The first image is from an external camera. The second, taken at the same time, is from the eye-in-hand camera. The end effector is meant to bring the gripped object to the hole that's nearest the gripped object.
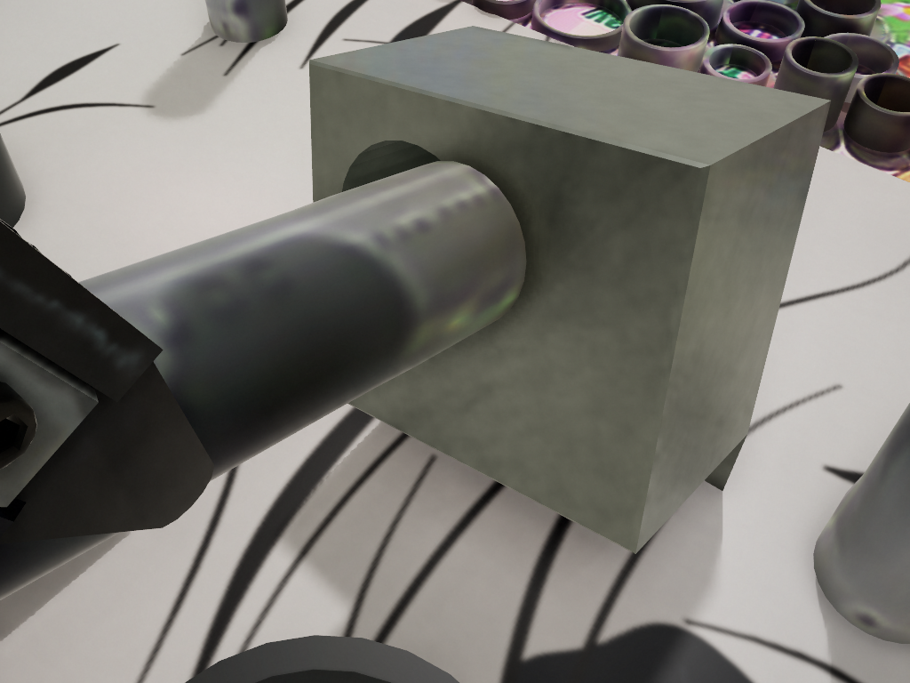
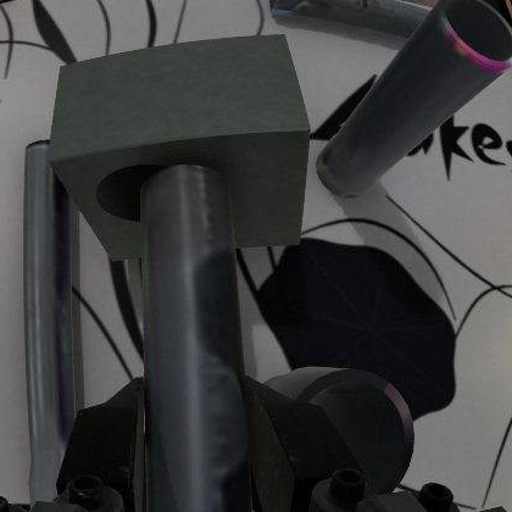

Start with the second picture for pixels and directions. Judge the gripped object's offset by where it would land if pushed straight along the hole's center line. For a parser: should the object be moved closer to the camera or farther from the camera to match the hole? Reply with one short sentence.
It should be moved farther from the camera.
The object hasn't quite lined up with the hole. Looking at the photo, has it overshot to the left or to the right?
It has overshot to the right.
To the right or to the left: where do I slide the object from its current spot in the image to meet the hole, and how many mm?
To the left, 11.6 mm
